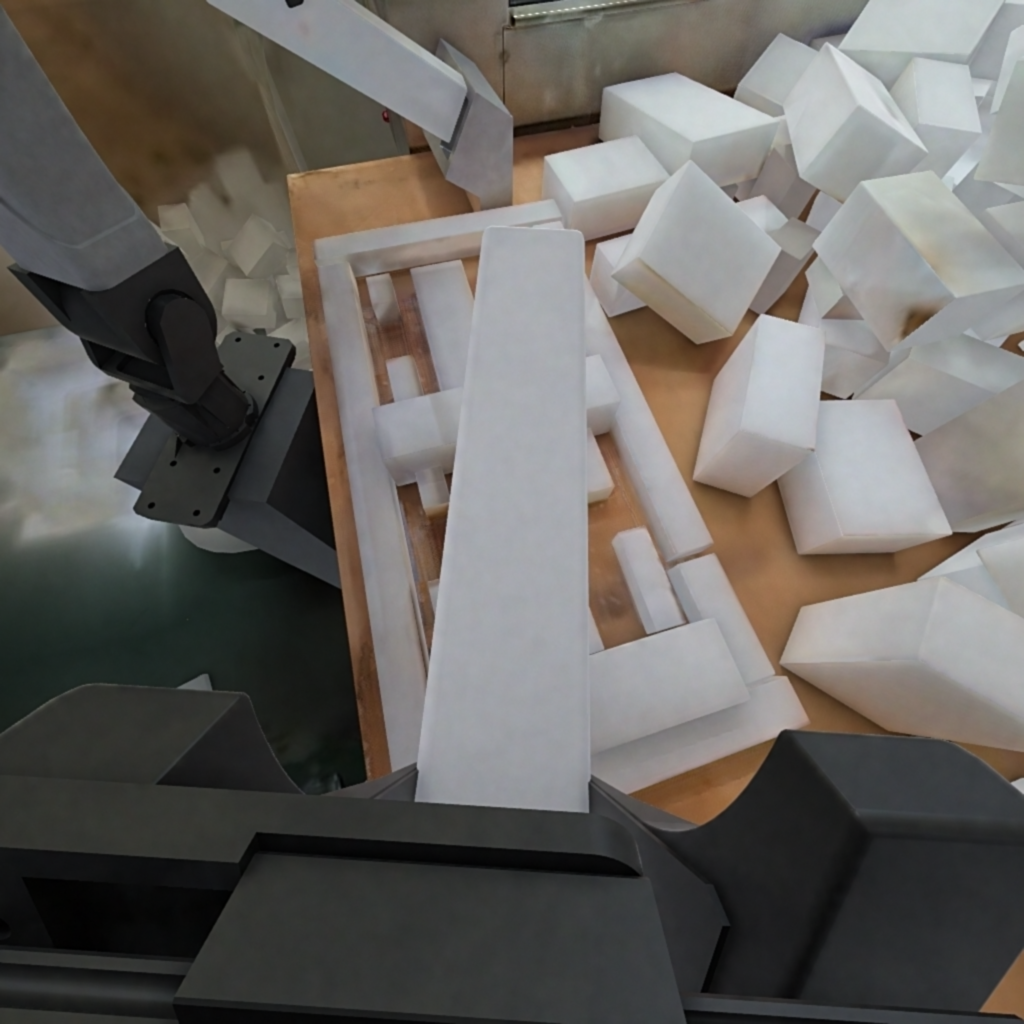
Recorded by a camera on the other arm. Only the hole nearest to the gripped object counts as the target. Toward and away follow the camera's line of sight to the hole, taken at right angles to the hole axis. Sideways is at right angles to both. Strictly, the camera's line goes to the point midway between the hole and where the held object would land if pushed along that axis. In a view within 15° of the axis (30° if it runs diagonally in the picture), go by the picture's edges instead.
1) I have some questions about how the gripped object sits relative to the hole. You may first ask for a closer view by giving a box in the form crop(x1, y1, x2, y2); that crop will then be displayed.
crop(280, 0, 540, 260)
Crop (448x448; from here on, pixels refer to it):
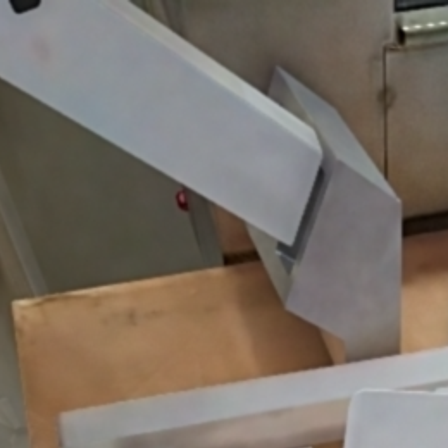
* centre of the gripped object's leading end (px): (303, 191)
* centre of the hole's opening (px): (299, 214)
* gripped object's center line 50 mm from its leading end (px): (215, 135)
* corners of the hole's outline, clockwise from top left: (309, 148), (325, 174), (289, 278), (275, 250)
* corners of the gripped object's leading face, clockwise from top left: (315, 130), (324, 154), (292, 248), (285, 223)
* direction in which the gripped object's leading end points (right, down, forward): [0.84, 0.06, 0.54]
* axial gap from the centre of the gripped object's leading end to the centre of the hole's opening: 0.0017 m
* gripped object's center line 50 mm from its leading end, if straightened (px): (217, 135)
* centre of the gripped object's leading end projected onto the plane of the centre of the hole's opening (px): (306, 192)

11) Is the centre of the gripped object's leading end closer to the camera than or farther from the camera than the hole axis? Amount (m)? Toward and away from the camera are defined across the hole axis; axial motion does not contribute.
Hard to tell from this view: somewhere between 0.0080 m closer and 0.0030 m farther. A closer look or another angle would help.

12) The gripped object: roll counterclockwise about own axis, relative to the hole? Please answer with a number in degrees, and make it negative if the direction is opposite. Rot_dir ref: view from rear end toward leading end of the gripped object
-5

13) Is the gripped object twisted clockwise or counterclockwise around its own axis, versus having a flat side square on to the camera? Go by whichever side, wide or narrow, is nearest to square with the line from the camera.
clockwise

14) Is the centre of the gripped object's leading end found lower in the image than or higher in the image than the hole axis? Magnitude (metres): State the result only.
higher, 0.0102 m

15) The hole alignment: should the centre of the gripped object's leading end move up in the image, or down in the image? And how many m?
down, 0.0102 m

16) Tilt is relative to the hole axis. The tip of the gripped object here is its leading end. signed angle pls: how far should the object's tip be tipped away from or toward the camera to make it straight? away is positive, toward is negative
+5°
